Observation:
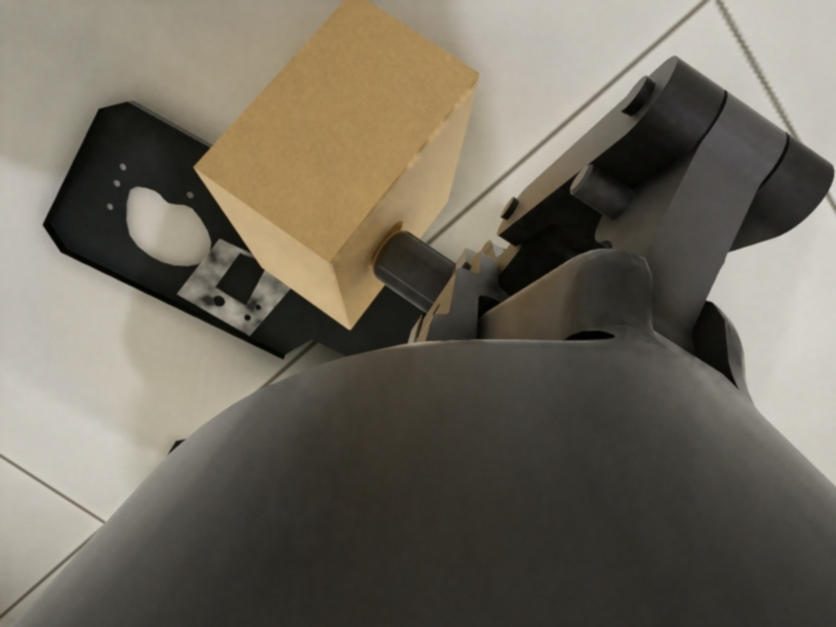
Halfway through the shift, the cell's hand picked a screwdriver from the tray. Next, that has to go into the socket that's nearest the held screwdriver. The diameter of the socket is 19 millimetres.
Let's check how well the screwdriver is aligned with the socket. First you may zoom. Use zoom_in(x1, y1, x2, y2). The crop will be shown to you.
zoom_in(340, 180, 480, 320)
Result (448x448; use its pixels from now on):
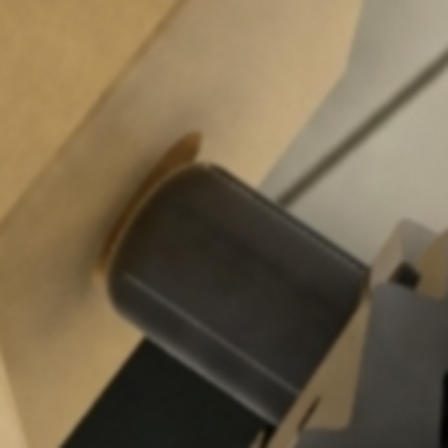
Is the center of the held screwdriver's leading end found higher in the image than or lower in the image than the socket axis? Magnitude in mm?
lower, 1.5 mm
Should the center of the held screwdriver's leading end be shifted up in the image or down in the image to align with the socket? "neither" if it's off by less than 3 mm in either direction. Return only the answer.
neither
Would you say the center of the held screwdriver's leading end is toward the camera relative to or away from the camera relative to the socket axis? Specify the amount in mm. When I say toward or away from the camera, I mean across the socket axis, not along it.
toward, 4.8 mm
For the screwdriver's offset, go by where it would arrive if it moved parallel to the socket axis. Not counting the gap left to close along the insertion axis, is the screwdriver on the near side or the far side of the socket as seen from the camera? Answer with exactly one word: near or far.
near
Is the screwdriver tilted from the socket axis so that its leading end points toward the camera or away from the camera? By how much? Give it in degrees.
away, 1°
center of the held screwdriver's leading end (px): (142, 222)
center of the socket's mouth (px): (147, 208)
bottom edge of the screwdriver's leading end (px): (96, 290)
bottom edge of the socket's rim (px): (95, 284)
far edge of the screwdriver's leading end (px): (156, 232)
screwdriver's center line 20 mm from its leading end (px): (307, 335)
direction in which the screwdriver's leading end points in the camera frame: [-0.82, -0.57, 0.11]
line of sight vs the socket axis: 78°
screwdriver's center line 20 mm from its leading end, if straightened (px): (307, 337)
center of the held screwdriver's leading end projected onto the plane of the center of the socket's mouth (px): (131, 215)
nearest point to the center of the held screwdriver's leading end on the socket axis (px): (158, 215)
